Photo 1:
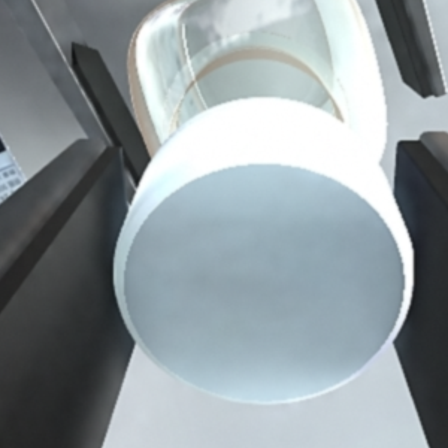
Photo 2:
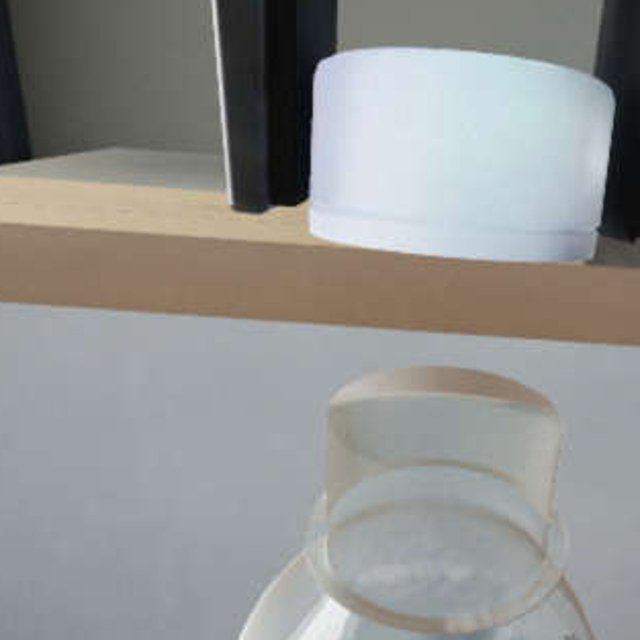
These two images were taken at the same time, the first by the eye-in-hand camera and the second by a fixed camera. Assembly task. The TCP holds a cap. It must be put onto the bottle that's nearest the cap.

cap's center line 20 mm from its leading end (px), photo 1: (263, 292)
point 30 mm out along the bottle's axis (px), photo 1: (259, 203)
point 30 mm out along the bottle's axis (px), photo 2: (462, 195)
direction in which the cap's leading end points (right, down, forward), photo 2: [-0.09, 0.96, 0.25]
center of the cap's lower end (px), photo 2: (452, 241)
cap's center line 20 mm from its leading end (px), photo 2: (466, 82)
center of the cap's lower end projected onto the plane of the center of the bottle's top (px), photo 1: (261, 177)
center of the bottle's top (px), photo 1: (257, 152)
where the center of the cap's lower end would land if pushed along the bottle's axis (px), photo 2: (441, 397)
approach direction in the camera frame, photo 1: [-0.01, -0.36, 0.93]
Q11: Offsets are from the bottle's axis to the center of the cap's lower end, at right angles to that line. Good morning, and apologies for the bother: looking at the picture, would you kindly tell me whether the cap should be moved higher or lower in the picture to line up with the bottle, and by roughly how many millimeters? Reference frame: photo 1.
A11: Higher, by 5 mm
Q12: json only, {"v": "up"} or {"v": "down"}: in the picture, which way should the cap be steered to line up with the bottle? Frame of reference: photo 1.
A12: {"v": "up"}
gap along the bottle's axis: 23 mm
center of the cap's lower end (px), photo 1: (263, 219)
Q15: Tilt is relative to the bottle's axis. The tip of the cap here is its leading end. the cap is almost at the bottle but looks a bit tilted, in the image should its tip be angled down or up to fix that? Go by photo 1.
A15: its tip should be angled down.
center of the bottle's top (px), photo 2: (446, 412)
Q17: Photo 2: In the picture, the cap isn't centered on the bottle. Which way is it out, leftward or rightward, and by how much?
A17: Leftward, 1 mm
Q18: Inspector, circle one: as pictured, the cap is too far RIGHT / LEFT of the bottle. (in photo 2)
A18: Left
